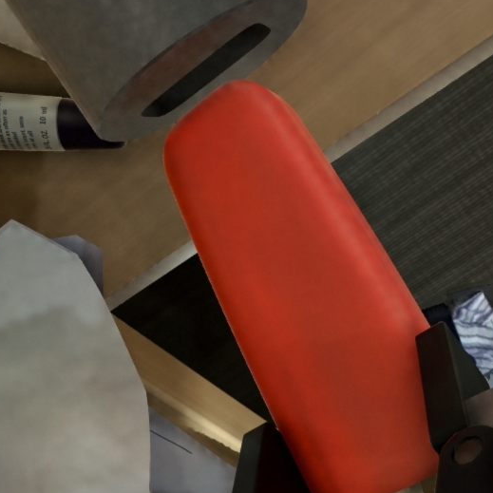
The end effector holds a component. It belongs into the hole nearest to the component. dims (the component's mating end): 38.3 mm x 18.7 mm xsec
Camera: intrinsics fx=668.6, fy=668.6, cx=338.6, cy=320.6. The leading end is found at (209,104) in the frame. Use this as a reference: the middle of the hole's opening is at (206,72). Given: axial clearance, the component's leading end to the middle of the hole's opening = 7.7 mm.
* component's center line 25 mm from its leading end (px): (252,187)
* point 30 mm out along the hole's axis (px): (270,172)
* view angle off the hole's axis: 76°
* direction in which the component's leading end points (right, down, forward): [-0.47, -0.87, 0.14]
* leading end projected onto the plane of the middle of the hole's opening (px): (191,78)
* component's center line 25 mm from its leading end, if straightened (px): (263,188)
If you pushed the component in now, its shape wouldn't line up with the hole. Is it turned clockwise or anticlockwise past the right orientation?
It's turned anticlockwise past it.
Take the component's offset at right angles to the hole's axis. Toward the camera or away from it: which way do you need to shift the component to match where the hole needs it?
Away
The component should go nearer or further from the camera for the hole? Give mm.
Further, 3.3 mm.
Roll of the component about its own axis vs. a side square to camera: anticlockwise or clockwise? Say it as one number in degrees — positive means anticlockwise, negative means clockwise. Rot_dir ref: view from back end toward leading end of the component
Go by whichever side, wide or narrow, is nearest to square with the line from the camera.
21
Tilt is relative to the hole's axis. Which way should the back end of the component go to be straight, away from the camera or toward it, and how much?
Away from the camera, 17 degrees.
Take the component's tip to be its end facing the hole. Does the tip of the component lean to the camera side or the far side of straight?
It leans to the far side, by 17°.
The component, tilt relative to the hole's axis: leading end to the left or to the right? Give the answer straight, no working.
right
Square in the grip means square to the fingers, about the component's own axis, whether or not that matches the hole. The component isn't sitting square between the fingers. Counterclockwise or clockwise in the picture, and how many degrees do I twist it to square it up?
Clockwise, 3°
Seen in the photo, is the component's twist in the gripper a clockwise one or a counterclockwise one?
It's a counterclockwise twist.
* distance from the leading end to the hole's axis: 5.1 mm
